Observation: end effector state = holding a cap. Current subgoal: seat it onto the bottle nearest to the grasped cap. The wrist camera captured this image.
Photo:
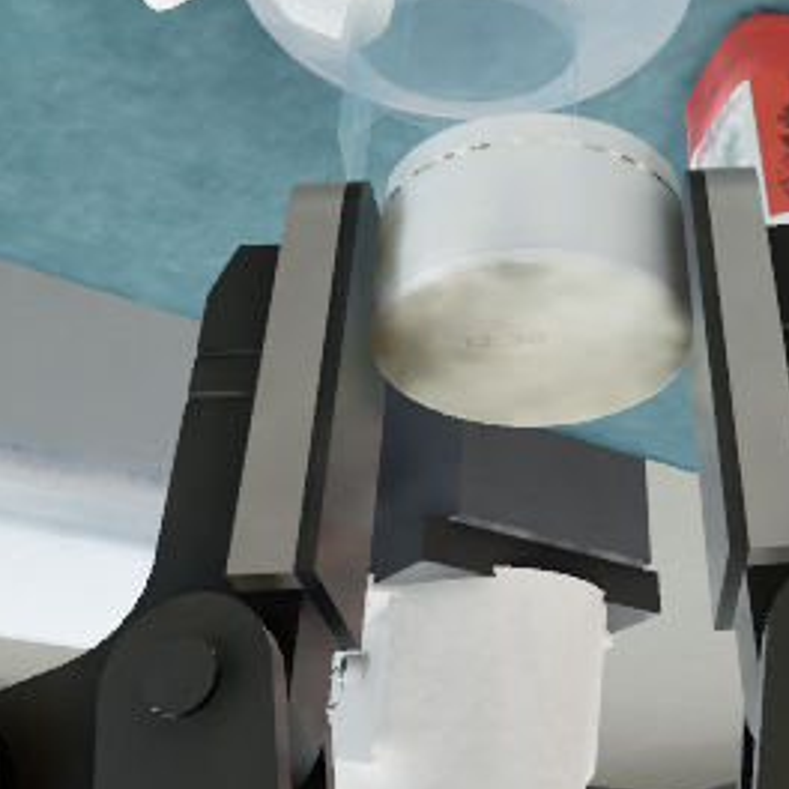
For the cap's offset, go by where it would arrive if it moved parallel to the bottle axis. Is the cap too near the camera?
No
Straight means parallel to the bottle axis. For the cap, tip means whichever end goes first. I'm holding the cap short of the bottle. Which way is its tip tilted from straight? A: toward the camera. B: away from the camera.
B
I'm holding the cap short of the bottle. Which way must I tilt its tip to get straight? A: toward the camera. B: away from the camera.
A
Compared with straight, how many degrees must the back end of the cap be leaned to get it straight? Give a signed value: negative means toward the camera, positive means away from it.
+2.8°
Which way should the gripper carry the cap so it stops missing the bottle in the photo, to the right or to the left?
It should carry it to the left.
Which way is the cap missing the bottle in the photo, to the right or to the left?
It's missing it to the right.
